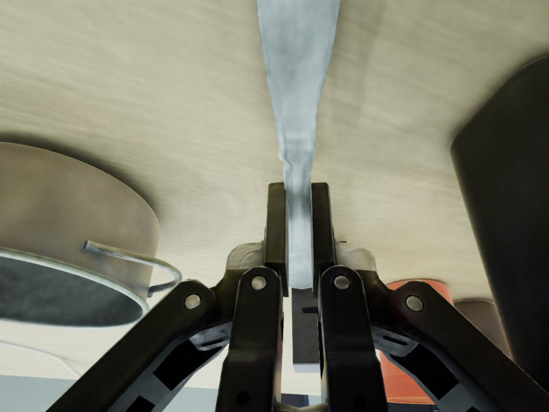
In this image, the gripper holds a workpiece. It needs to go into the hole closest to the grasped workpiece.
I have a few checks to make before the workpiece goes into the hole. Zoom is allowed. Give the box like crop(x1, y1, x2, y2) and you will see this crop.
crop(260, 220, 380, 340)
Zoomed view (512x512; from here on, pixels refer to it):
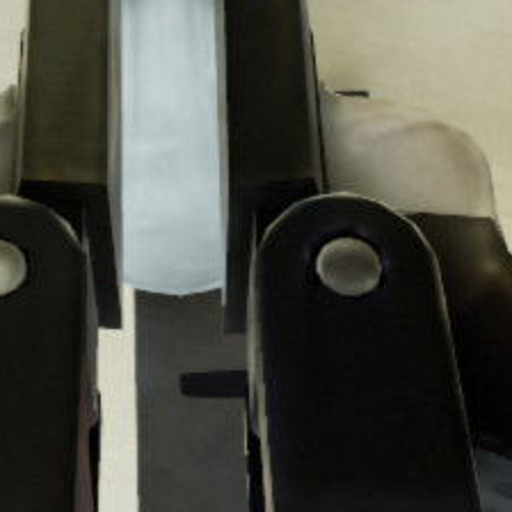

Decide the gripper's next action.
Tilt the workpiece's rear end 4° toward the viewer, pivoting on its leading end. Move the workpiece 10 mm to the right and 10 mm toward the viewer. Then push it straight in.
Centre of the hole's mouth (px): [255, 384]
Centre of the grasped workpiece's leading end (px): [178, 286]
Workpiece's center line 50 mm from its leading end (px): [173, 100]
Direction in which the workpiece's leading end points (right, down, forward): [0.08, 0.60, 0.80]
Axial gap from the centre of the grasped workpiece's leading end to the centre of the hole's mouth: 11 mm
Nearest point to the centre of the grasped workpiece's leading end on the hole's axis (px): [257, 360]
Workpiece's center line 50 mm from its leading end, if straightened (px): [168, 127]
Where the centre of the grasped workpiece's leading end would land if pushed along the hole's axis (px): [180, 312]
